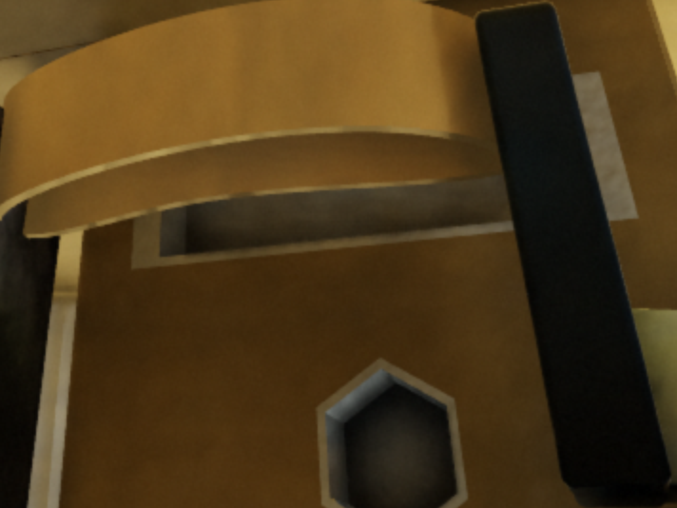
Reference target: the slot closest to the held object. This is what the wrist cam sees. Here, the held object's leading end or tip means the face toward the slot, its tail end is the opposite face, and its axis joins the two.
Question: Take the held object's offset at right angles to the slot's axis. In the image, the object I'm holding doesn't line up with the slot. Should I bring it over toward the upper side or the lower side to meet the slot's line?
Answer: upper
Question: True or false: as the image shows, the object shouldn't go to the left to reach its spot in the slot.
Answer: True
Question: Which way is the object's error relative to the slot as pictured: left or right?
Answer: Left
